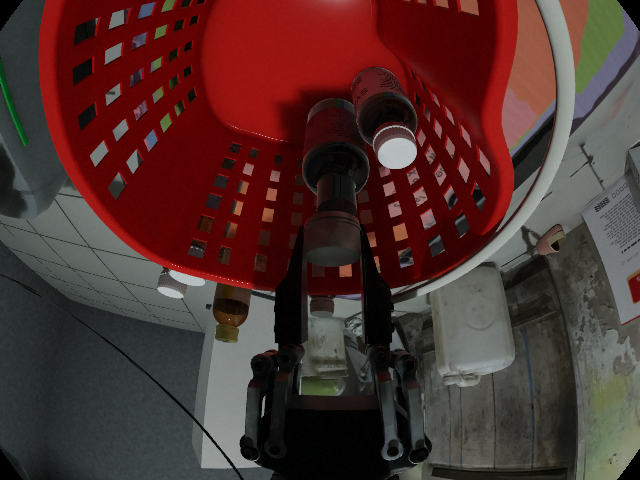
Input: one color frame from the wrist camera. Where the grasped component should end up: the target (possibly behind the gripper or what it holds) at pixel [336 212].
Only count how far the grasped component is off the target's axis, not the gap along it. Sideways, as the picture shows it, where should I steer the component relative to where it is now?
Further right
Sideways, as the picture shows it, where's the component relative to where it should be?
Too far left
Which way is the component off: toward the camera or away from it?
Away from the camera, 1.5 mm.
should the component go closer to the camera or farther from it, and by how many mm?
closer to the camera, 1.5 mm
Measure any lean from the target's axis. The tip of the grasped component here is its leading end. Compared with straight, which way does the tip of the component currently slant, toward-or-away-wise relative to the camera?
Toward the camera
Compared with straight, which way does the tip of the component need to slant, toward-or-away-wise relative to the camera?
Away from the camera
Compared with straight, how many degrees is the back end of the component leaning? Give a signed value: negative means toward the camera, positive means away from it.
+8°
